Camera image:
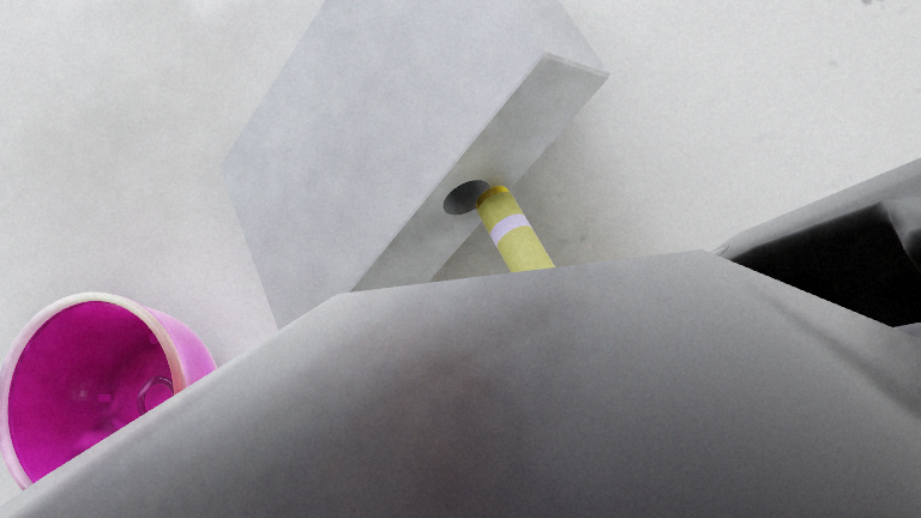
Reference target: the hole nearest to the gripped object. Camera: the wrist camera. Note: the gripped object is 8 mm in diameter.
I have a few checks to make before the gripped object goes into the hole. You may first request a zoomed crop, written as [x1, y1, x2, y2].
[420, 150, 580, 310]
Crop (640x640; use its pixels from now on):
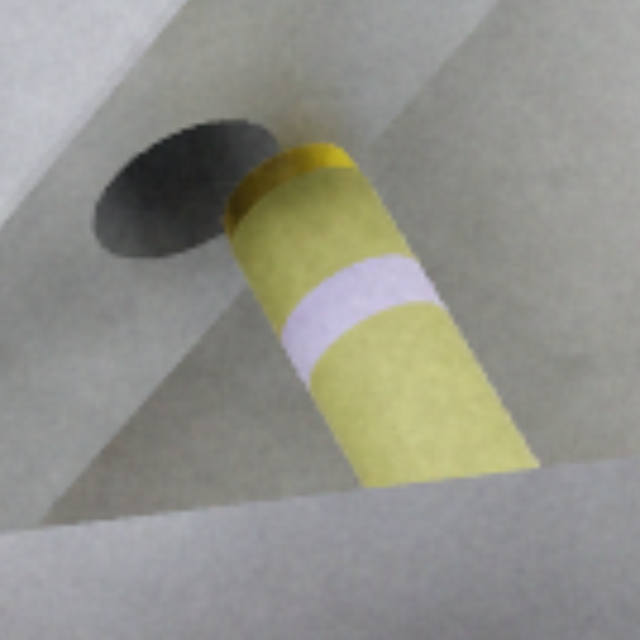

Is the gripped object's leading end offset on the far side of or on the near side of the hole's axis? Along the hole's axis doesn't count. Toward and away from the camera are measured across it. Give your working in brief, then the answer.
Leading end at (283, 188), hole at (187, 191)
Gap along the axis ≈ 0.4 mm
Pushed straight in, it lands at (280, 183)
Its miss has a component of 37.8 px to the far side
Scale that way ≈ 10.74 px/mm
Offset = 37.8 / 10.74 = 3.5 mm
So: far side

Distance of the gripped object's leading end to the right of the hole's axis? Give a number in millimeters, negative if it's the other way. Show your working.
Leading end at (283, 188), hole at (187, 191)
Gap along the axis ≈ 0.4 mm
Pushed straight in, it lands at (280, 183)
Its miss has a component of 85.9 px right
Scale that way ≈ 19.57 px/mm
Offset = 85.9 / 19.57 = 4.4 mm
So: 4.4
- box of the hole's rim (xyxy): [92, 120, 280, 259]
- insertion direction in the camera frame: [-0.39, -0.77, 0.51]
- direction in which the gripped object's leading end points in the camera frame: [-0.41, -0.77, 0.48]
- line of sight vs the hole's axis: 56°
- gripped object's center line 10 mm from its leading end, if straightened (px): (363, 335)
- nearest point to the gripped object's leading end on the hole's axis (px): (190, 196)
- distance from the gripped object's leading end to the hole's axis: 5.6 mm
